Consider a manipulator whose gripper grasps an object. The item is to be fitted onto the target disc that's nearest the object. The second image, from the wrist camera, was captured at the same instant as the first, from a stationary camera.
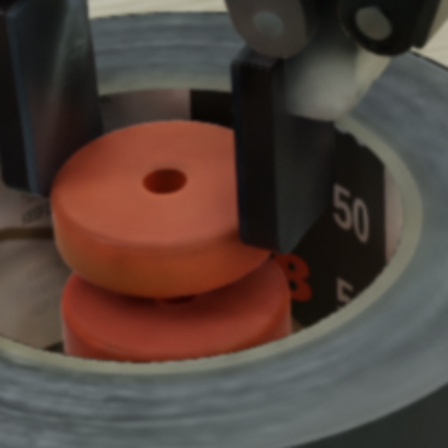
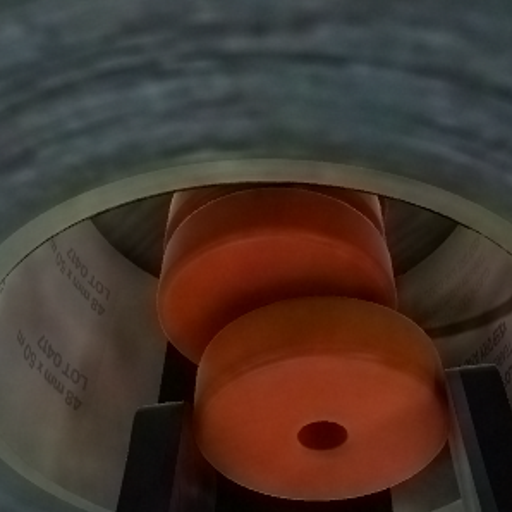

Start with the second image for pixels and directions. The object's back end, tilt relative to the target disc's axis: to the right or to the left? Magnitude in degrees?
1° right

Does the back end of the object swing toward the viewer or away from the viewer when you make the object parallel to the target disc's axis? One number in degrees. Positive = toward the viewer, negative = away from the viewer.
-2

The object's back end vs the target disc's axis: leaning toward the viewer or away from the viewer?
toward

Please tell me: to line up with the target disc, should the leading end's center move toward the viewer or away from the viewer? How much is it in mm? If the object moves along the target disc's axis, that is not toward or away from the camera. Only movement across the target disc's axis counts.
7.4 mm toward
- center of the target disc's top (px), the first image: [174, 290]
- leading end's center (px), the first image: [169, 233]
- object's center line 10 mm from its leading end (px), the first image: [164, 182]
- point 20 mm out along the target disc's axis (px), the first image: [168, 187]
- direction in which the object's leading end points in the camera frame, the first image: [0.06, 0.79, 0.61]
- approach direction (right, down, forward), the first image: [0.03, 0.80, 0.59]
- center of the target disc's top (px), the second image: [277, 319]
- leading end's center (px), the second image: [318, 374]
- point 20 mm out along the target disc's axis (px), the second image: [276, 443]
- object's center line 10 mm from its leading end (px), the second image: [322, 434]
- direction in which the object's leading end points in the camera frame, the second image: [-0.01, -0.57, 0.82]
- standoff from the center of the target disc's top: 4.6 mm
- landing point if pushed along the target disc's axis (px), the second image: [317, 348]
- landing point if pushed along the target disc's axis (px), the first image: [171, 256]
